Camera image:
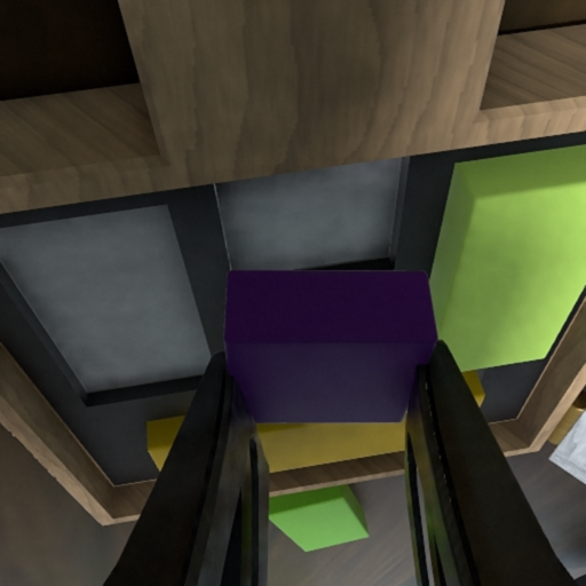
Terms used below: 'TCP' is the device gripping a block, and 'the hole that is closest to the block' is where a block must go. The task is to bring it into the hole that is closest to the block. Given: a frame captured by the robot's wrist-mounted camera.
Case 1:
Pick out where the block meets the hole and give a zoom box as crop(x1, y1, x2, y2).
crop(120, 80, 480, 440)
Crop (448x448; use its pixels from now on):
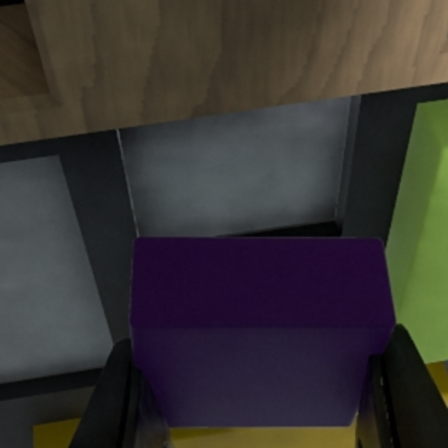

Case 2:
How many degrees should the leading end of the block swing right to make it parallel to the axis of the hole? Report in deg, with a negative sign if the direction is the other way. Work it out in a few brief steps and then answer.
Leading end at (250, 300)
10 mm back along its center line: (254, 374)
If it were straight, that would be at (266, 371)
The difference has a component of 12.6 px left
At about 8.7 px/mm, that's 12.6 / 8.7 = 1.4 mm
Its tail end leans asin(1.4 / 10) = 8° that way, so its leading end points right
Answer: -8

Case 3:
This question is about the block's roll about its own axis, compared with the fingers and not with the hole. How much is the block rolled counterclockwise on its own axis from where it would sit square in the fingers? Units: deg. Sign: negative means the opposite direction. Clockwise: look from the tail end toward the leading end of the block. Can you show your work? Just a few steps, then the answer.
Across its leading end, its midline runs from (139, 300) to (361, 300)
Square in the fingers, that would run from (140, 308) to (363, 292)
So it's rolled about 8° clockwise
Answer: -8

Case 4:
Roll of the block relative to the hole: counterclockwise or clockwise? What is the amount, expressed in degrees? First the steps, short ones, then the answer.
Across its leading end, its midline runs from (139, 300) to (361, 300)
Matched to the hole, that would run from (139, 304) to (362, 296)
So it's rolled about 4° clockwise
Answer: Clockwise, 4°

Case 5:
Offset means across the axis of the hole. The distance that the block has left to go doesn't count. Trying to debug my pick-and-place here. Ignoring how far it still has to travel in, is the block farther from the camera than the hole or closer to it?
Farther

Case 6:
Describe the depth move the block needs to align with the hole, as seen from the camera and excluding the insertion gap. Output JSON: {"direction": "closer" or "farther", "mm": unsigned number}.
{"direction": "closer", "mm": 1.6}

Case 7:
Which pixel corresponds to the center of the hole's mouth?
(241, 186)

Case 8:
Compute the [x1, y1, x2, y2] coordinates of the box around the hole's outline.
[113, 84, 363, 269]

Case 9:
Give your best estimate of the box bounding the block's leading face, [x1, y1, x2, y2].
[132, 233, 384, 352]

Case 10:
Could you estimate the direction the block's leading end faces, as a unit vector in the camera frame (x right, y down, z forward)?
[-0.02, -0.83, 0.56]

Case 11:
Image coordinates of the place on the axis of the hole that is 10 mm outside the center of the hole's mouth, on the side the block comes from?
(255, 245)

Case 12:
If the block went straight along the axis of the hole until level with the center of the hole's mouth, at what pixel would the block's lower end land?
(228, 198)

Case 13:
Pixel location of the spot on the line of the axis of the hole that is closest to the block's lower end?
(266, 289)
